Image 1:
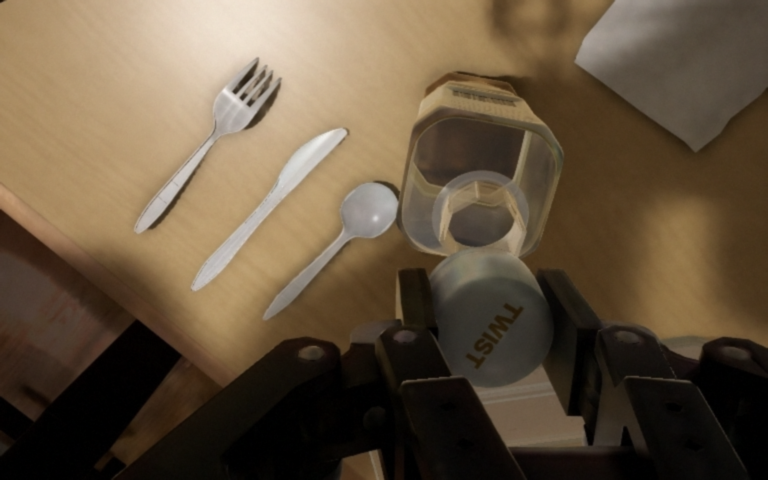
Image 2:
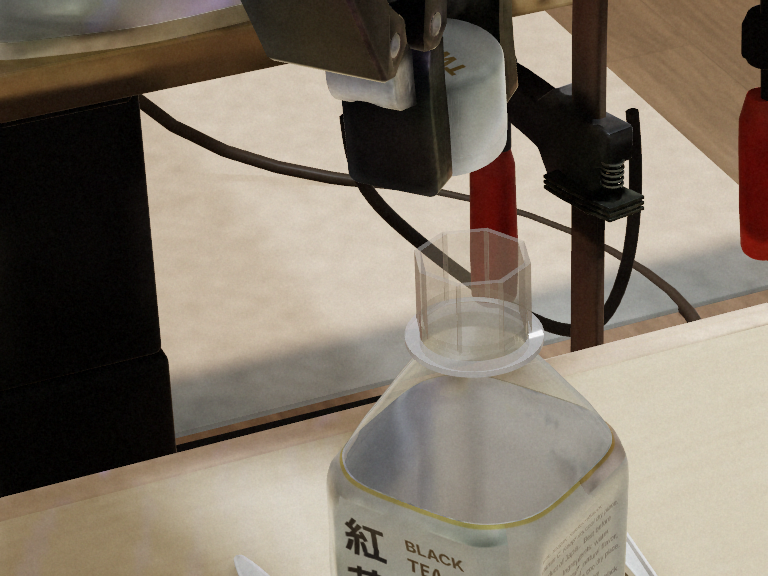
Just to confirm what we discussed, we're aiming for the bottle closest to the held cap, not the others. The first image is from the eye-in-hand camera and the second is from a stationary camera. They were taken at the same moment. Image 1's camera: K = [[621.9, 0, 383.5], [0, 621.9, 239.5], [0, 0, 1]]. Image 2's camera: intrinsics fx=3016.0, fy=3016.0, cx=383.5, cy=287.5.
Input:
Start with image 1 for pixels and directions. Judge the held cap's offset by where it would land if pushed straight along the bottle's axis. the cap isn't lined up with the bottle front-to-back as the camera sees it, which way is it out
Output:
back, away from the camera

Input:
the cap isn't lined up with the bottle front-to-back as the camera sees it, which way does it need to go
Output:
forward, toward the camera

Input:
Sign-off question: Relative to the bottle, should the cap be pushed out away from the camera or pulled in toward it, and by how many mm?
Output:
In toward the camera, 8.4 mm

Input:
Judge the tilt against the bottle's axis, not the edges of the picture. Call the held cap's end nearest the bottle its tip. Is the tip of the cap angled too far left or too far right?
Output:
Too far left

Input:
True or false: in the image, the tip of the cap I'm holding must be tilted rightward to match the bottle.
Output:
True

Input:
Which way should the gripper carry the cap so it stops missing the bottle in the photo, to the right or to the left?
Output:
It should carry it to the right.

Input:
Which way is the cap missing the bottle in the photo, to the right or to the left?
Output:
It's missing it to the left.

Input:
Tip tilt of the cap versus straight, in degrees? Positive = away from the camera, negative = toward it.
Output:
+3°

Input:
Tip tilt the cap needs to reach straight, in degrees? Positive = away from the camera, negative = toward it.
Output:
-3°
